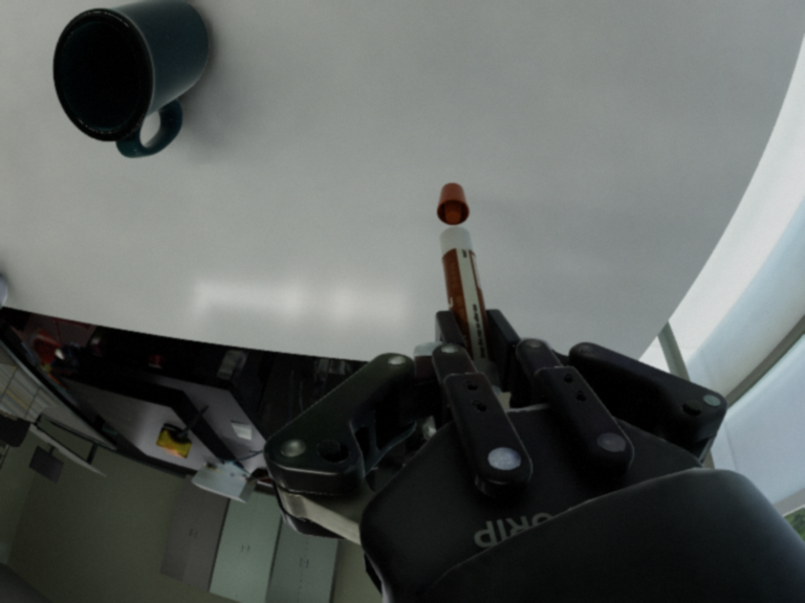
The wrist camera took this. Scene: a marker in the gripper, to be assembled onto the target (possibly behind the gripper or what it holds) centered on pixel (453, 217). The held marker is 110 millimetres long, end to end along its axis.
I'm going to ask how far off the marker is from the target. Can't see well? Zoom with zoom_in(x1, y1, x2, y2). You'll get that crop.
zoom_in(400, 180, 510, 290)
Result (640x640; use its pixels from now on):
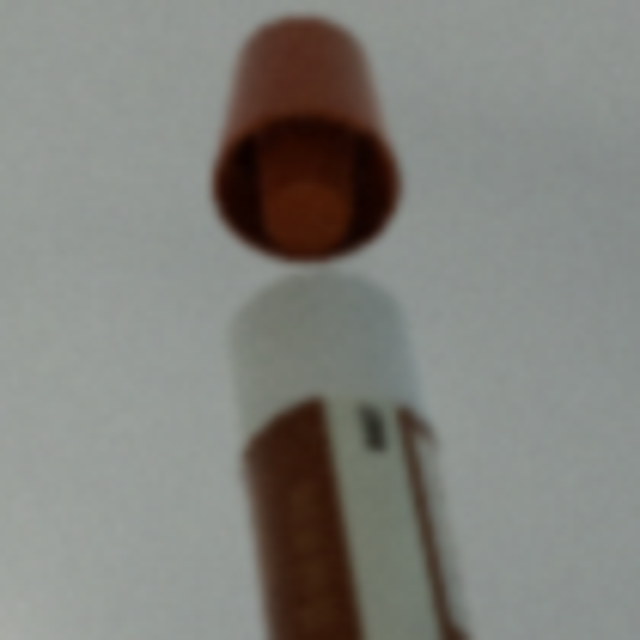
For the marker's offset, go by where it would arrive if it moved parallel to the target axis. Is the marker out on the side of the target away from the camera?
Yes
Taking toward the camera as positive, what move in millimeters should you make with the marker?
1.6 mm
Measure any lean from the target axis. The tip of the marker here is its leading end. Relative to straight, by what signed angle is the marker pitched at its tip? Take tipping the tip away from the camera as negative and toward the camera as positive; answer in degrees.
+4°
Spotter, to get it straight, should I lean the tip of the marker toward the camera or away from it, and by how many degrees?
Away from the camera, 4°
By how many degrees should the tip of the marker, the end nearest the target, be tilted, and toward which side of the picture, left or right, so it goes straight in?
6° to the right
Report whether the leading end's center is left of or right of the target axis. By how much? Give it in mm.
Right, 0.6 mm
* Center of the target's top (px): (307, 220)
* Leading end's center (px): (317, 337)
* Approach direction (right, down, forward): [0.09, -0.73, 0.68]
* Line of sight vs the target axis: 34 degrees
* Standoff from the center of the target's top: 17.1 mm
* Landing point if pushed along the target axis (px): (314, 233)
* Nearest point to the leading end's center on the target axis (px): (310, 324)
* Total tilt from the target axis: 7 degrees
